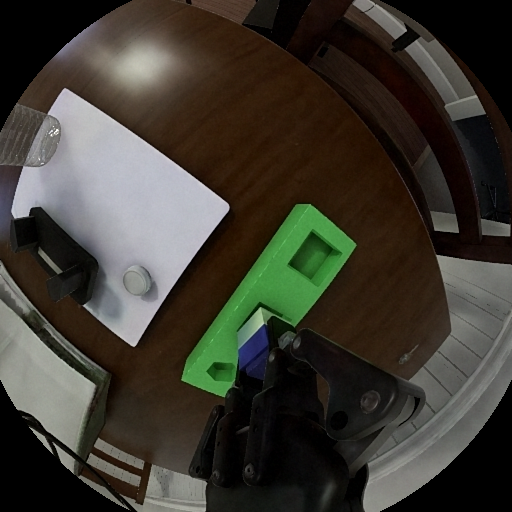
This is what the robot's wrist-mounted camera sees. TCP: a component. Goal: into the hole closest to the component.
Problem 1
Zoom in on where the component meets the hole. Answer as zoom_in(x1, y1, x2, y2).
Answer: zoom_in(190, 260, 310, 380)
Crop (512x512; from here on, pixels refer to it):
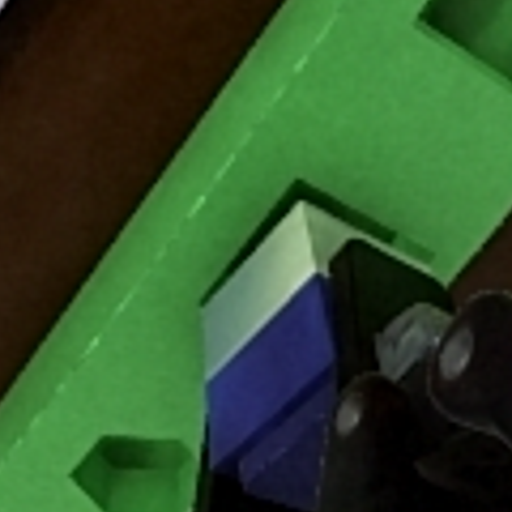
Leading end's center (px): [316, 288]
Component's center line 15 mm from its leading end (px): [327, 343]
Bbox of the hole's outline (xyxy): [196, 176, 437, 369]
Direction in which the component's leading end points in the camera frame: [-0.10, -0.36, 0.93]
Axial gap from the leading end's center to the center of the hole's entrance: 5.4 mm
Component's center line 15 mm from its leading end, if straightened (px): [327, 336]
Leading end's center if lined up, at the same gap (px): [321, 297]
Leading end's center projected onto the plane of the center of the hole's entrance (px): [312, 273]
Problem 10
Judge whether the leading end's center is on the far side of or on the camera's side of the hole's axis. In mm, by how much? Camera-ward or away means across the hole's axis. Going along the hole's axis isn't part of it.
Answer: 2.2 mm to the camera's side
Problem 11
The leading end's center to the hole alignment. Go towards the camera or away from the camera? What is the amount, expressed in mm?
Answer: 2.2 mm away
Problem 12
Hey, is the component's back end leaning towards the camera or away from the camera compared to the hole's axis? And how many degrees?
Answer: 6.9° away
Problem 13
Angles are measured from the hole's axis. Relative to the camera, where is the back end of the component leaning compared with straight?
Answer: Away from the camera
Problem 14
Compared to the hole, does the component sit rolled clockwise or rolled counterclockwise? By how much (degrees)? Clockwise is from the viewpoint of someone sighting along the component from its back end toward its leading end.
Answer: 1.0° clockwise
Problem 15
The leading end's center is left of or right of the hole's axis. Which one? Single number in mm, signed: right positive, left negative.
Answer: -0.6
